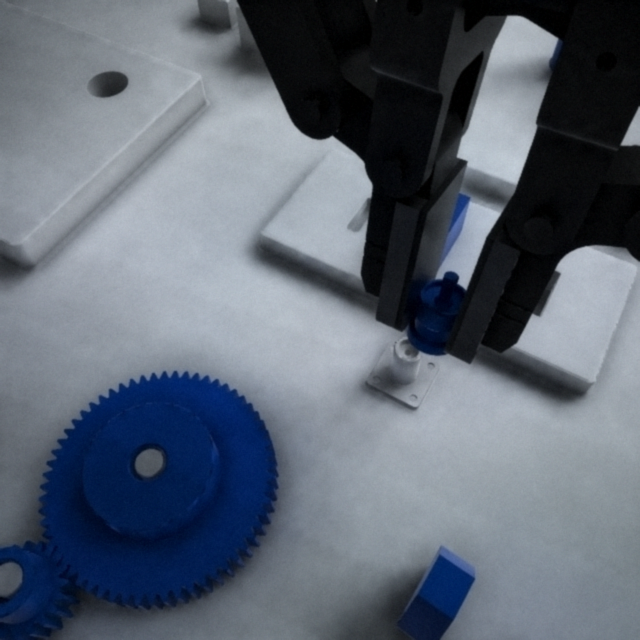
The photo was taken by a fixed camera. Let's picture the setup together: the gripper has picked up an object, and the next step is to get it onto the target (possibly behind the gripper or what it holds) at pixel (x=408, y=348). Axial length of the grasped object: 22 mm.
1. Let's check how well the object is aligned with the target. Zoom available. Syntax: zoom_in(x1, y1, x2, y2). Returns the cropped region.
zoom_in(330, 250, 510, 430)
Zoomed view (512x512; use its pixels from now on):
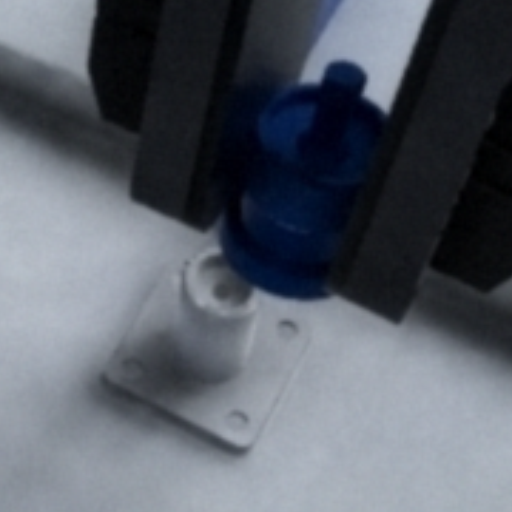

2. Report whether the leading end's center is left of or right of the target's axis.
right

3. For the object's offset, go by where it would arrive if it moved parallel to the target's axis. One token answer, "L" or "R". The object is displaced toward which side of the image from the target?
R

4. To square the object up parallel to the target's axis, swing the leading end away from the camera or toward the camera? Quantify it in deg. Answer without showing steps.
away, 10 degrees

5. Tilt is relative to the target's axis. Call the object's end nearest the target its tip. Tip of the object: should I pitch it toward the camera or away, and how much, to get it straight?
Away, 10°

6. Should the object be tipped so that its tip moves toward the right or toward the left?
Its tip should move toward the right.

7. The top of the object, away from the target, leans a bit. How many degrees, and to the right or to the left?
2° to the right

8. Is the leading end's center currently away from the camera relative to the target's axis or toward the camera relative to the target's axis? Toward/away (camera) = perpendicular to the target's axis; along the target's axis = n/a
toward
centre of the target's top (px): (223, 281)
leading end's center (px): (292, 244)
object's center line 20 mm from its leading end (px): (342, 87)
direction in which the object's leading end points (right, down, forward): [-0.06, 0.66, 0.75]
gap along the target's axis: 15.8 mm
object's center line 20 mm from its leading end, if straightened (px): (326, 117)
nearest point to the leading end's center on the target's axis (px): (241, 196)
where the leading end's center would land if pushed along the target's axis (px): (270, 326)
